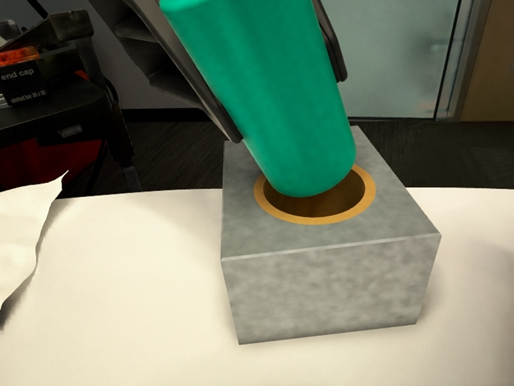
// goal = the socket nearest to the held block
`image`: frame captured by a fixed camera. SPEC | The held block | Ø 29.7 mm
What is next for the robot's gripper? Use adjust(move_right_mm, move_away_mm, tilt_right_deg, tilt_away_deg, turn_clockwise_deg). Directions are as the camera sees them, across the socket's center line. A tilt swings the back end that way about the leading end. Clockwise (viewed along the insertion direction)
adjust(0.8, -2.7, 17, 16, 0)

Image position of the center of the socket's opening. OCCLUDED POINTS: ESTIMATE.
(312, 185)

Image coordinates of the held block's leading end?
(310, 161)

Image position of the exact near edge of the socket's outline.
(313, 217)

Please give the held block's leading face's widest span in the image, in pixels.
94

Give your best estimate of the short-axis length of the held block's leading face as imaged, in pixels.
64

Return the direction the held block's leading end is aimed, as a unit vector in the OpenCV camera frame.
[0.41, 0.59, 0.69]

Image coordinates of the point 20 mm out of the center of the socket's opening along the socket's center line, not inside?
(313, 129)

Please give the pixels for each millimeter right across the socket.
3.1

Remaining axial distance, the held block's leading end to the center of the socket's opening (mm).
7.7 mm

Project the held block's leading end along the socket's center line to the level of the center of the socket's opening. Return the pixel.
(310, 181)

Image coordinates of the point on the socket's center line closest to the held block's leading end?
(312, 165)

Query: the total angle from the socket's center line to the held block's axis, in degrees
23
